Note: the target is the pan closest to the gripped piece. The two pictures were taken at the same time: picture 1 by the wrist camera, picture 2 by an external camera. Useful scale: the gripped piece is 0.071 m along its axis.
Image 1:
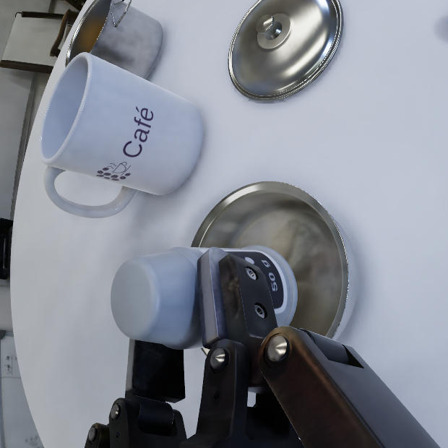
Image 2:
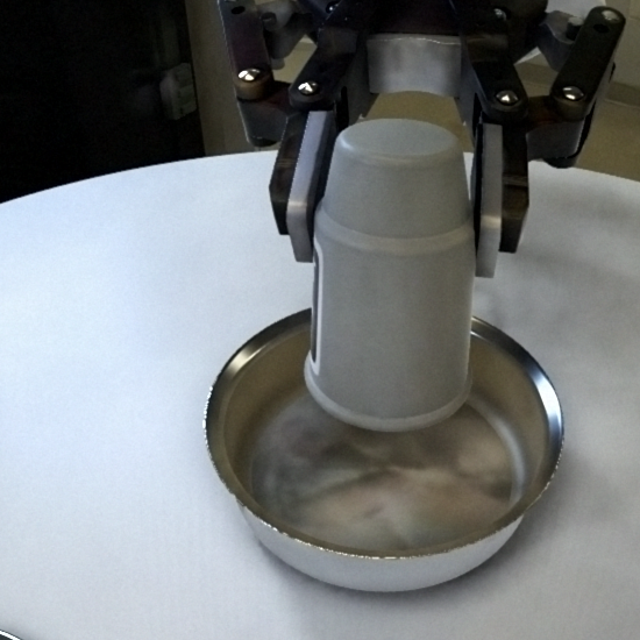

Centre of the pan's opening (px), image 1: (252, 281)
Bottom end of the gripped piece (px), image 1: (256, 295)
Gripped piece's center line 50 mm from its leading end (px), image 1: (174, 298)
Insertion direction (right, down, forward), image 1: [0.77, 0.25, 0.58]
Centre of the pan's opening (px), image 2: (385, 404)
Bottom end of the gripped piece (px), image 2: (388, 377)
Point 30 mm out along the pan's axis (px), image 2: (388, 316)
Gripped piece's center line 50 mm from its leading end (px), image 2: (396, 214)
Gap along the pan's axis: 2.8 mm
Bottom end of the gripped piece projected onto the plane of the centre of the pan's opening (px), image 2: (387, 384)
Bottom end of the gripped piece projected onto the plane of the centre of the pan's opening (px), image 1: (260, 295)
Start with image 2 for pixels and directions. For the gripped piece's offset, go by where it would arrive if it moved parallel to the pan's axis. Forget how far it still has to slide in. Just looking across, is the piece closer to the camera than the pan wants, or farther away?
farther away
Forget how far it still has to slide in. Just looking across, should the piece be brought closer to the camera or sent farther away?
closer
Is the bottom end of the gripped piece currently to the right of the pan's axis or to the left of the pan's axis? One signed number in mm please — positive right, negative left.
0.5
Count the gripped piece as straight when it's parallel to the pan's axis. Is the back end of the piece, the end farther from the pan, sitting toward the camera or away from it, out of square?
Away from it
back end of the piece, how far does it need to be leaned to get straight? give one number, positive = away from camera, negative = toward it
-2°
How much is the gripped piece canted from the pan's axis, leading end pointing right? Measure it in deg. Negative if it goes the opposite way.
-1
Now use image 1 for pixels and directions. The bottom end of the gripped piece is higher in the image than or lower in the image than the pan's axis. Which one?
Lower
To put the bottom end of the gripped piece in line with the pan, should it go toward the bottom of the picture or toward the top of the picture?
Up
